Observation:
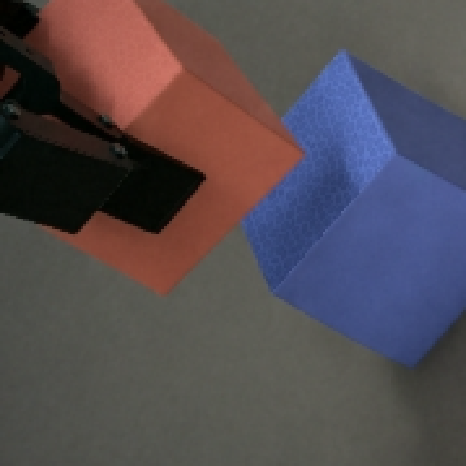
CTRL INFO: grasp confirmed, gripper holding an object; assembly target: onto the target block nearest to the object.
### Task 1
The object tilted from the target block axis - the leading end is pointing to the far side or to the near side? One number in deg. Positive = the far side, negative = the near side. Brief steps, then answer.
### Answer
If it were straight, the object would be seen about 59° from end-on
It's seen about 46° from end-on
Its rear end leans 59 - 46 = 13° to the near side, so its leading end points to the far side
So: 13
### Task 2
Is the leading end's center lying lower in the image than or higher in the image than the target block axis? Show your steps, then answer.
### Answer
Leading end at [191, 168], target block at [306, 168]
Gap along the axis ≈ 43.7 mm
Pushed straight on, it lands at [300, 227]
Its miss has a component of 54.3 px toward the bottom of the picture
Scale that way ≈ 3.27 px/mm
Offset = 54.3 / 3.27 = 16.6 mm
So: Lower
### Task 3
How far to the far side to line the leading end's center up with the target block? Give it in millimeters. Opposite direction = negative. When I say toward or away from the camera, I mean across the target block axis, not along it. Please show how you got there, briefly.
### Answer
Leading end at [191, 168], target block at [306, 168]
Gap along the axis ≈ 43.7 mm
Pushed straight on, it lands at [300, 227]
Its miss has a component of 23.8 px to the near side
Scale that way ≈ 1.75 px/mm
Offset = 23.8 / 1.75 = 13.6 mm
So: 13.6
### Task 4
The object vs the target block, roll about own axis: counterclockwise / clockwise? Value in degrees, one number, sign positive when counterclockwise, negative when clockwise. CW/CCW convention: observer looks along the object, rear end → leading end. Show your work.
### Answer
Across its leading end, its midline runs from [121, 240] to [262, 95]
Matched to the target block, that would run from [117, 235] to [265, 100]
So it's rolled about 5° counterclockwise
So: 5
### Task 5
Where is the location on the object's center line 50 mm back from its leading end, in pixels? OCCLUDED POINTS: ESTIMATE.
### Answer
[86, 98]
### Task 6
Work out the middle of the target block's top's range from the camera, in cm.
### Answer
103.6 cm
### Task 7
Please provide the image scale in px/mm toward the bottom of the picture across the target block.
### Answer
3.2
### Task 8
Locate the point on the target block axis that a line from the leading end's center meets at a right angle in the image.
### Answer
[198, 108]
